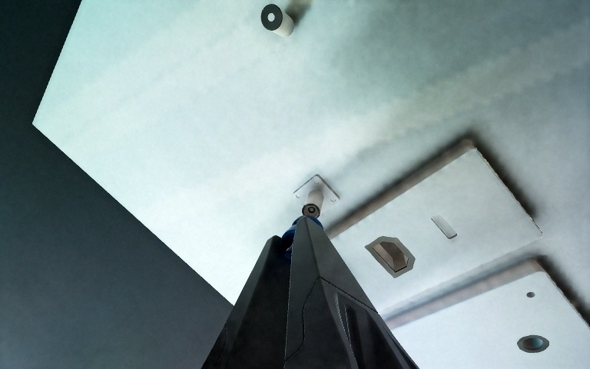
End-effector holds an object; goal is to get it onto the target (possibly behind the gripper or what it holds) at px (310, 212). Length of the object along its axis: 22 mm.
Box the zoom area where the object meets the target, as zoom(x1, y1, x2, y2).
zoom(250, 180, 350, 280)
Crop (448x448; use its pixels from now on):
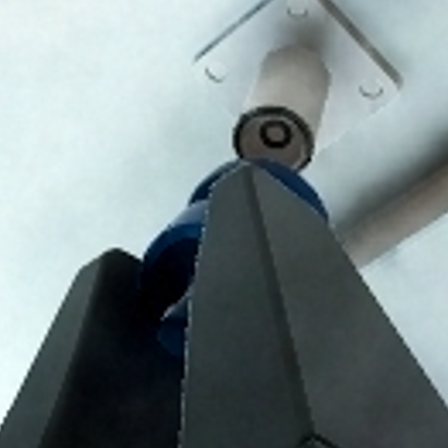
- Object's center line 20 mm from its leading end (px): [184, 326]
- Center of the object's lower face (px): [261, 225]
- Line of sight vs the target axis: 31 degrees
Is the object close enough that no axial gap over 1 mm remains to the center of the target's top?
No
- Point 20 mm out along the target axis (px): [235, 259]
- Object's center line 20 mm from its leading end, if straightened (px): [221, 359]
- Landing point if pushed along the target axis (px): [270, 193]
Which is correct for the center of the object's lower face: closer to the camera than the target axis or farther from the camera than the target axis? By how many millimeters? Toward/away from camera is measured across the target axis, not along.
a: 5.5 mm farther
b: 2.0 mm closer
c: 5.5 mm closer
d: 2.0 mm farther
a
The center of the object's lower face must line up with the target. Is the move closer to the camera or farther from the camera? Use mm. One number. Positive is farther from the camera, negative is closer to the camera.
-5.5
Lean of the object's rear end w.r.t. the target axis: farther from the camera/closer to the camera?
Closer
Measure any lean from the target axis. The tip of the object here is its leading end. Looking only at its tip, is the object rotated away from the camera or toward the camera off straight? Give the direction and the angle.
Away from the camera, 5°
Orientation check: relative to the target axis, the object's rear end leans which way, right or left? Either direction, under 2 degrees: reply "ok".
Left
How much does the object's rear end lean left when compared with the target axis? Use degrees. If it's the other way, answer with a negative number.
11
